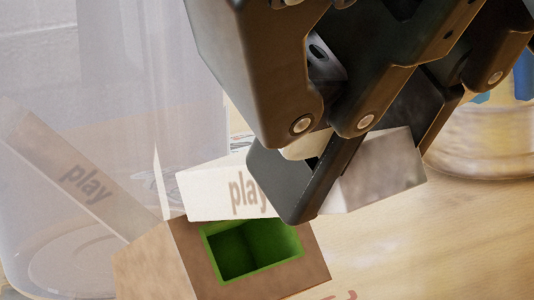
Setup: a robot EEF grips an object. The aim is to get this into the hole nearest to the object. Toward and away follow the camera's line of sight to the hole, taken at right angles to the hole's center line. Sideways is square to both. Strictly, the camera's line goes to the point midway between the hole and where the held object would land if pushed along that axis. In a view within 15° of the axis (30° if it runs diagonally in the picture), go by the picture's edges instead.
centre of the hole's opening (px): (252, 241)
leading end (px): (218, 184)
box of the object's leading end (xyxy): [173, 148, 261, 222]
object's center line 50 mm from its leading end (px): (318, 174)
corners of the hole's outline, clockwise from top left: (202, 228), (279, 202), (300, 253), (223, 282)
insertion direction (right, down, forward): [-0.44, 0.29, 0.85]
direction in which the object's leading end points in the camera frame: [-0.52, 0.07, 0.85]
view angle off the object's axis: 29°
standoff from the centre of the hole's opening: 4.6 mm
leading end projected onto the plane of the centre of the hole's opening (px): (211, 189)
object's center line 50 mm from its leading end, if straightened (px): (303, 128)

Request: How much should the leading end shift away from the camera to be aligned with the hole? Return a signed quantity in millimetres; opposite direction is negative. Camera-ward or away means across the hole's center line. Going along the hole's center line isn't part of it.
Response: 2.7

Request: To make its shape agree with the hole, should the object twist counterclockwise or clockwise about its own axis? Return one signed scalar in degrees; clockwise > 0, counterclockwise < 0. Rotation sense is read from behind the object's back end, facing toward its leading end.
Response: 1

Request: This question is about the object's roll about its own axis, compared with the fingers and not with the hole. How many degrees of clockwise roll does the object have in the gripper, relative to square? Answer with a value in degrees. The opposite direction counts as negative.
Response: -1

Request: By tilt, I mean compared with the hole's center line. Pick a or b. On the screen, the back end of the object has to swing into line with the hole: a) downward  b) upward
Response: b

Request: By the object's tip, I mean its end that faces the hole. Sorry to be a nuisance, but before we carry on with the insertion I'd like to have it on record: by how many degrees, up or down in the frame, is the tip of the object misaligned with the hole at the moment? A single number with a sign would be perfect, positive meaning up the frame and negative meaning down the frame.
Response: +13°
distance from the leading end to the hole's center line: 18.5 mm
